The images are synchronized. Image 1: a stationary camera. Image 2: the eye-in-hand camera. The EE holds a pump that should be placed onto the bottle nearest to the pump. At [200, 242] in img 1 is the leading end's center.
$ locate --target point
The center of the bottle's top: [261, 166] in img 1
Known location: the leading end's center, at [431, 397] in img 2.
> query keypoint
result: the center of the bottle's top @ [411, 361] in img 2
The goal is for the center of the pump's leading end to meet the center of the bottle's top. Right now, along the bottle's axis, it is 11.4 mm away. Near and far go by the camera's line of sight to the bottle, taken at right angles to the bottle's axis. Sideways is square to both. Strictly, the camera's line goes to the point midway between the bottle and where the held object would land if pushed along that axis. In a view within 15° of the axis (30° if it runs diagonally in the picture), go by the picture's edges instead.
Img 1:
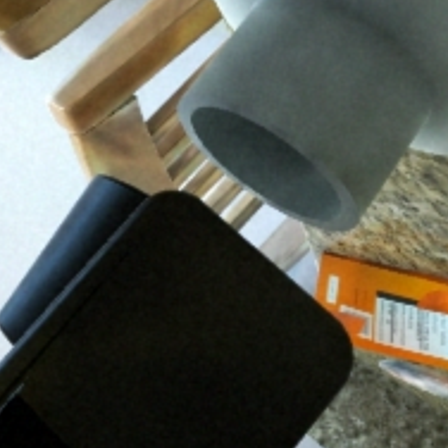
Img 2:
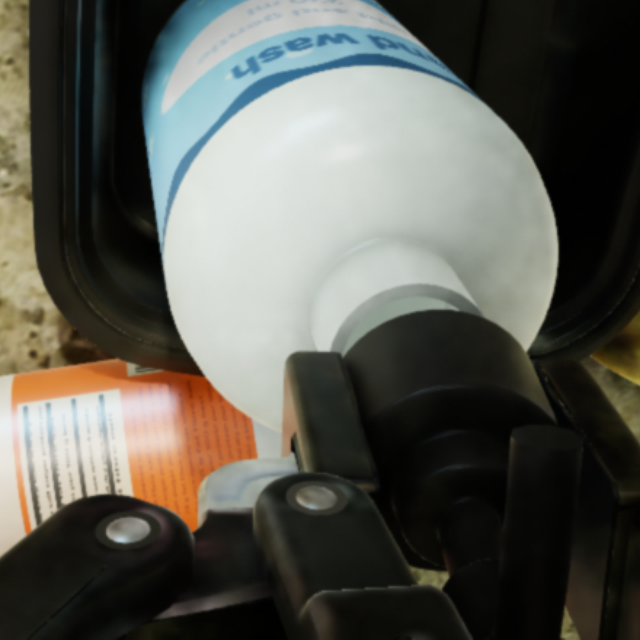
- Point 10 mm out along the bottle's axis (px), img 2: [429, 395]
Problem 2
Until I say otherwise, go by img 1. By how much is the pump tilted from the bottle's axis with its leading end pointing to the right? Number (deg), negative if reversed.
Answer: -4
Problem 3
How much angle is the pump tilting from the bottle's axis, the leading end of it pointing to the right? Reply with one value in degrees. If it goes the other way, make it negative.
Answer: -4
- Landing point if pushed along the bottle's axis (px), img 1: [258, 164]
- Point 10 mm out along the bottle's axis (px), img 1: [210, 234]
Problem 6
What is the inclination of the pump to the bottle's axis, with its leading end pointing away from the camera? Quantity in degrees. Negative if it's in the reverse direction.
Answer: -5
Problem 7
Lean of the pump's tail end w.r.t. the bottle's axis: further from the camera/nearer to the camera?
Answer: Further
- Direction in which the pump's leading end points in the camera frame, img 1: [0.56, -0.81, 0.19]
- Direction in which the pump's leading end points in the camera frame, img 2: [0.00, -0.42, 0.91]
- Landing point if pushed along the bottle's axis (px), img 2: [411, 358]
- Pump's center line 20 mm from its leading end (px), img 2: [458, 490]
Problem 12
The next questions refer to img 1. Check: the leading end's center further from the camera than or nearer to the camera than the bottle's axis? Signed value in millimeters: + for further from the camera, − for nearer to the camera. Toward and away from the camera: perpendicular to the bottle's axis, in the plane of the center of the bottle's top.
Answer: 0
